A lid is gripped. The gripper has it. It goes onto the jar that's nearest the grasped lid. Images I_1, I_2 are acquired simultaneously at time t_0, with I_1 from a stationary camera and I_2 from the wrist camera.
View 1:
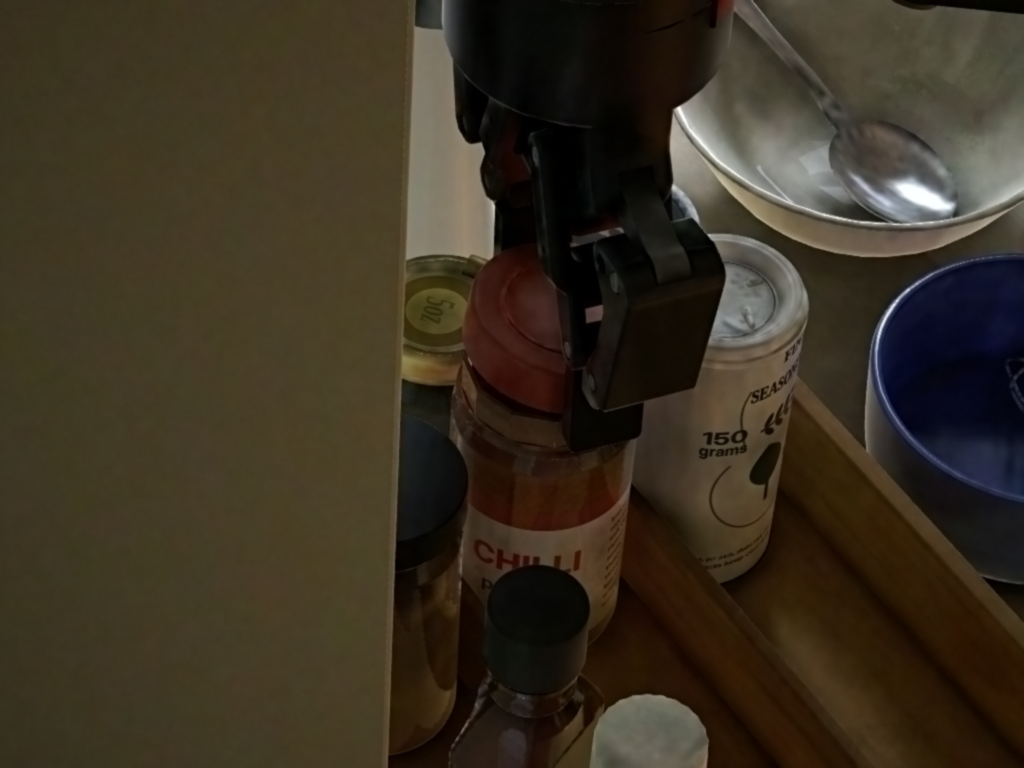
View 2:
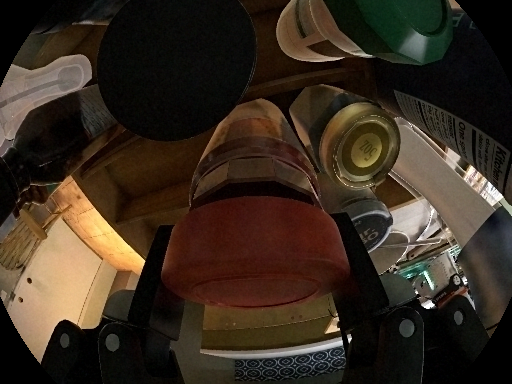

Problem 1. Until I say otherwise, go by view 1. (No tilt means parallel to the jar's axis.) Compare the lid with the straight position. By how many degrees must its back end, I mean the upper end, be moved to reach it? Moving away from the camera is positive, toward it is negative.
-3°
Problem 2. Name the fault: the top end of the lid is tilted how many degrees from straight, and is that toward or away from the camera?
3 degrees away from the camera
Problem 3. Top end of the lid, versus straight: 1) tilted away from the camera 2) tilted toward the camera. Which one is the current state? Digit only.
1
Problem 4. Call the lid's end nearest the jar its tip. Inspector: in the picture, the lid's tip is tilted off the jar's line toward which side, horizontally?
Left
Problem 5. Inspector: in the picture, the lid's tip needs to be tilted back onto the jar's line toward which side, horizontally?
Right
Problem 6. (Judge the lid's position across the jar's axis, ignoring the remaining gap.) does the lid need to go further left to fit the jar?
yes
